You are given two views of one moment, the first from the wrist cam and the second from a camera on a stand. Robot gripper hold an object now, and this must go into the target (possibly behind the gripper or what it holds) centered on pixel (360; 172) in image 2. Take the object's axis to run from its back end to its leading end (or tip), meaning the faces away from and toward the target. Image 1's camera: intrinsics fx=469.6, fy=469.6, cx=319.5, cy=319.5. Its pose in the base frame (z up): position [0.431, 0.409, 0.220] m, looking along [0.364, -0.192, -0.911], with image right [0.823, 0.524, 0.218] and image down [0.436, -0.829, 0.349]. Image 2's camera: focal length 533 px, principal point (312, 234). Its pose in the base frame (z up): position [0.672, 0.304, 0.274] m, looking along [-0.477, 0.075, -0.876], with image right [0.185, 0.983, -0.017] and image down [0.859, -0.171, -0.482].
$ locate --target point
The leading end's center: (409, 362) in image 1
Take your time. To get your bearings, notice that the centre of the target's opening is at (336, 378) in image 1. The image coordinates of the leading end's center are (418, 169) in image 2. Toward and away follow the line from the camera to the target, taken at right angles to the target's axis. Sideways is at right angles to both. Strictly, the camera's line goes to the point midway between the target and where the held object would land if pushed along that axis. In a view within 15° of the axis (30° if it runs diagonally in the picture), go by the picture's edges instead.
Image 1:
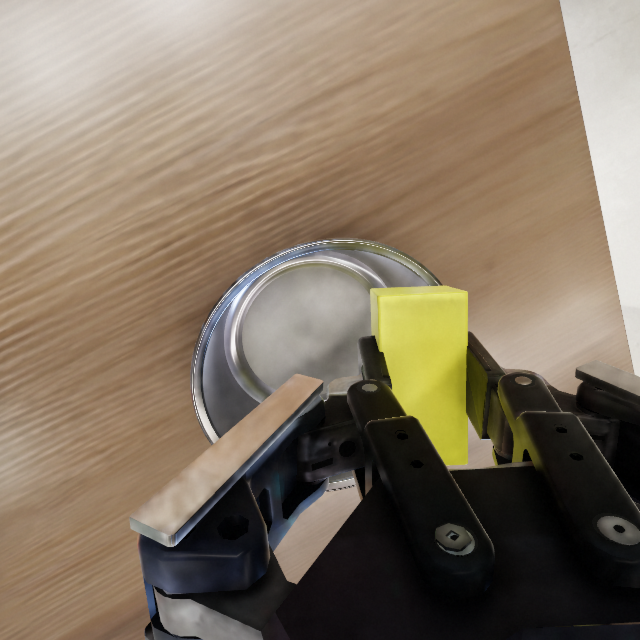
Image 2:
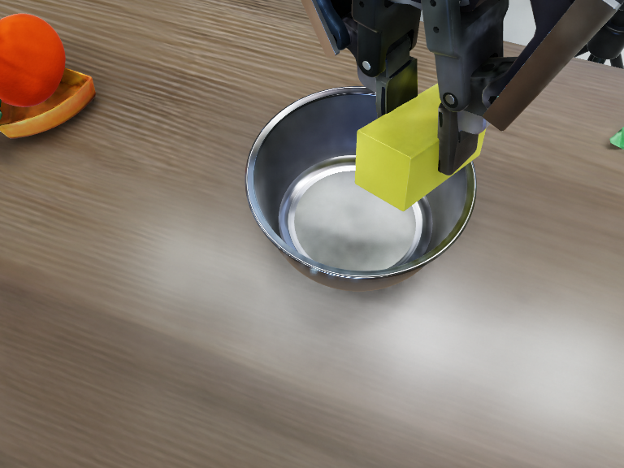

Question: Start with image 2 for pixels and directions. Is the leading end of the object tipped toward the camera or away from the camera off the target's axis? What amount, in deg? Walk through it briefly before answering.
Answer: If it were straight, the object would be seen about 37° from end-on
It's seen about 54° from end-on
Its back end leans 54 - 37 = 17° away from the camera, so its leading end points toward the camera
=> 17 degrees toward

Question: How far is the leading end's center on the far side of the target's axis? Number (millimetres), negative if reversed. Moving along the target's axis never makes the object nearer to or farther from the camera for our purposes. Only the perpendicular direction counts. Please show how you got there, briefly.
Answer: Image 2: leading end at (418, 169), target at (360, 172)
Image 1: leading end at (409, 362), target at (336, 378)
Let g be the gap along the axis, d the offset away from image 2's camera, and s the offset to the right in image 2
s ≈ 27.9 mm
In image 2 it looks 3.7 mm out along the axis: 0.58 g + 0.81 d - 0.07 s = 3.7
In image 1 it looks 8.1 mm out along the axis: 0.52 g - 0.84 d - 0.13 s = 8.1
Solving: g = 15.7 mm, d = -4.3 mm
=> -4.3

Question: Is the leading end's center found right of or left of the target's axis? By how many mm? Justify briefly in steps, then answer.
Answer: Leading end at (418, 169), target at (360, 172)
Gap along the axis ≈ 15.5 mm
Pushed straight in, it lands at (413, 188)
Its miss has a component of 55.4 px right
Scale that way ≈ 1.99 px/mm
Offset = 55.4 / 1.99 = 27.8 mm
=> 27.8 mm right

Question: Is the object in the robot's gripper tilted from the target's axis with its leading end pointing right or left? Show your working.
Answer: Leading end at (418, 169)
20 mm back along its center line: (423, 134)
If it were straight, that would be at (425, 143)
The difference has a component of 3.2 px left
At about 2.27 px/mm, that's 3.2 / 2.27 = 1.4 mm
Its back end leans asin(1.4 / 20) = 4° that way, so its leading end points right
=> Right

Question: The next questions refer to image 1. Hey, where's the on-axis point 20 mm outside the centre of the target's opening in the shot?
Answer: (349, 402)

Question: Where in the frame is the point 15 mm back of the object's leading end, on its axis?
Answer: (416, 372)

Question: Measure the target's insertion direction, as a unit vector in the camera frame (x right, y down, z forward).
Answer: [-0.22, -0.35, 0.91]

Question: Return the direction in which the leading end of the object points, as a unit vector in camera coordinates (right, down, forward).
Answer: [0.01, -0.16, 0.99]

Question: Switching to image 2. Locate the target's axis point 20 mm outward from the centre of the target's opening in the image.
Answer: (363, 147)

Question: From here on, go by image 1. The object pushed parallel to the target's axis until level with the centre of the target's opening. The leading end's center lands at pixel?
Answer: (394, 346)

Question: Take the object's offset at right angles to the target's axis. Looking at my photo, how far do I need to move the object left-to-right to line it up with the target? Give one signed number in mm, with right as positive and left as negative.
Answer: -27.9 mm

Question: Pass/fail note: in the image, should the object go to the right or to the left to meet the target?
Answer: To the left

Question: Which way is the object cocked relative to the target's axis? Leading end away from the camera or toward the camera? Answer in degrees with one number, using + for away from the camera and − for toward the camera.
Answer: 17

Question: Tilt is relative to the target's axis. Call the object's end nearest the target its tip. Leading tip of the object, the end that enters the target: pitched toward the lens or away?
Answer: Away
